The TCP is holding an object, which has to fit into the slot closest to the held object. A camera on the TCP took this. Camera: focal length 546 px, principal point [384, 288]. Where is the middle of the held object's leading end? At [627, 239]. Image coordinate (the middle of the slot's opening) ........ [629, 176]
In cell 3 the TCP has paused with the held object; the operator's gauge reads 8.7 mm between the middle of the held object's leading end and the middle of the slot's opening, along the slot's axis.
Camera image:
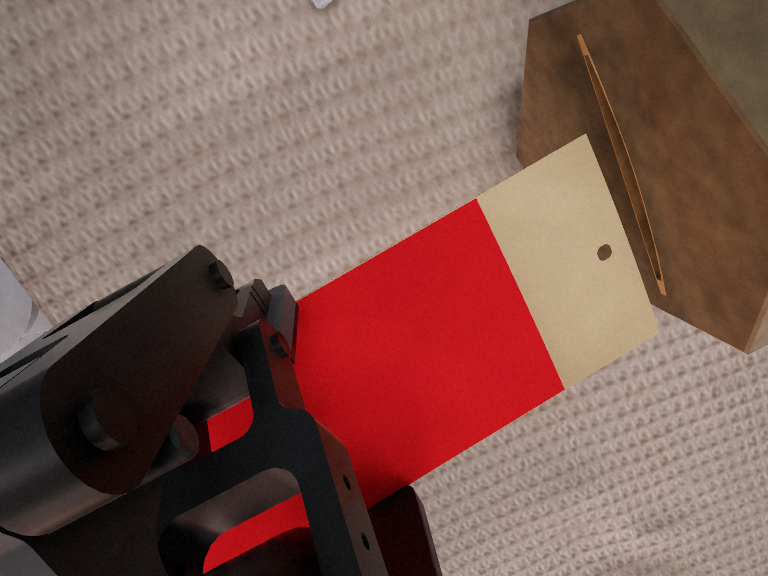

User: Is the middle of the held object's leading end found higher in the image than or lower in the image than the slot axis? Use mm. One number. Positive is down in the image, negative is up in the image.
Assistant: 16.2
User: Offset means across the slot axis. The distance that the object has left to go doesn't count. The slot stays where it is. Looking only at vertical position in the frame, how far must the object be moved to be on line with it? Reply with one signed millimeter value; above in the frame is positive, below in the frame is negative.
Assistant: +16.2 mm
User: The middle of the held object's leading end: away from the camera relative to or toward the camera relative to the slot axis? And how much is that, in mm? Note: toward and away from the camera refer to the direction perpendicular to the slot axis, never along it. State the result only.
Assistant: 2.6 mm away
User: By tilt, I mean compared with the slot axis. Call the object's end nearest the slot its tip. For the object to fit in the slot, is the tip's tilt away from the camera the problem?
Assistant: Yes
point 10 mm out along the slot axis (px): [599, 192]
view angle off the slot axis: 64°
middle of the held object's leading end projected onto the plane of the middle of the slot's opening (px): [653, 226]
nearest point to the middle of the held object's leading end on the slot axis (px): [603, 190]
